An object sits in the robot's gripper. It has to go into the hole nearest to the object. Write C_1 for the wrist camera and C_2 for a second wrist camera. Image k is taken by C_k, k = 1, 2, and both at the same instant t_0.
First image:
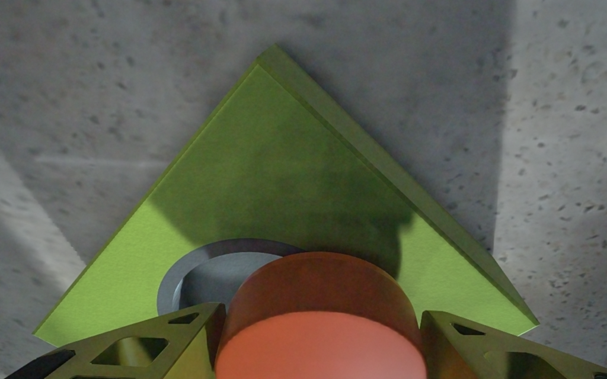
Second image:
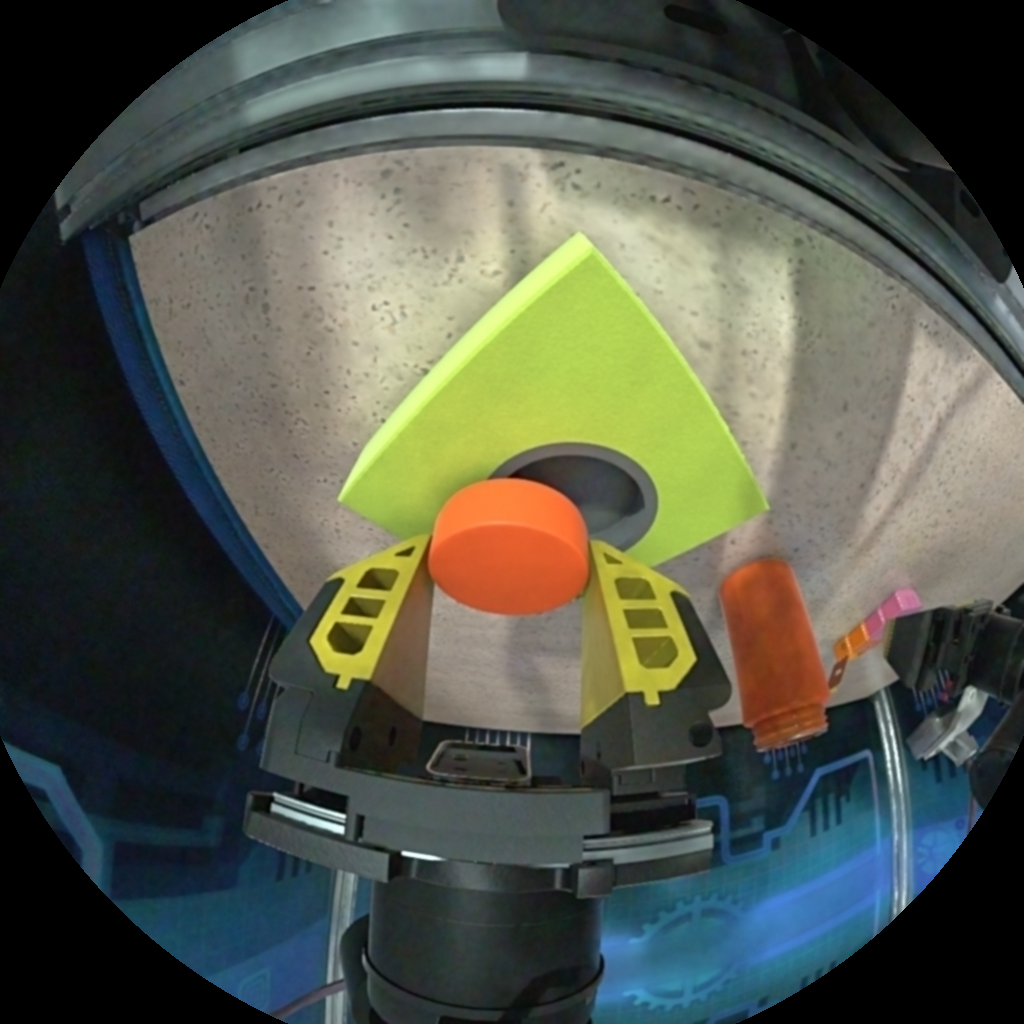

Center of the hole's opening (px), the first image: (257, 320)
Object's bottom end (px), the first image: (320, 320)
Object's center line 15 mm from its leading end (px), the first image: (320, 370)
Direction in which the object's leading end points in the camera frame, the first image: [0.05, -0.49, 0.87]
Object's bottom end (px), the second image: (511, 533)
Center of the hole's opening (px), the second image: (568, 514)
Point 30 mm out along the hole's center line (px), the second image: (570, 591)
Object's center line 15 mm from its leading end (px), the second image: (508, 569)
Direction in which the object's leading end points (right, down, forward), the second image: [0.06, -0.72, 0.69]
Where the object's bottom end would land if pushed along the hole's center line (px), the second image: (512, 522)
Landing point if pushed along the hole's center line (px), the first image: (320, 307)

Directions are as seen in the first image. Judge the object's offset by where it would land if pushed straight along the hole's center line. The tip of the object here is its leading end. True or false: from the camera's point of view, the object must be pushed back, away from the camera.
True

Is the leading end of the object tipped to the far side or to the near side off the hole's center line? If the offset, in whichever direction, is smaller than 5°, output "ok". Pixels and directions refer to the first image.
ok

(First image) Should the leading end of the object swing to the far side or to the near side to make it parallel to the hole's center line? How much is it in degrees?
Far side, 1°

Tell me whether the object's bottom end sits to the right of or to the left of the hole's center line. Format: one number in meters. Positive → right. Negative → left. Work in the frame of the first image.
+0.0183
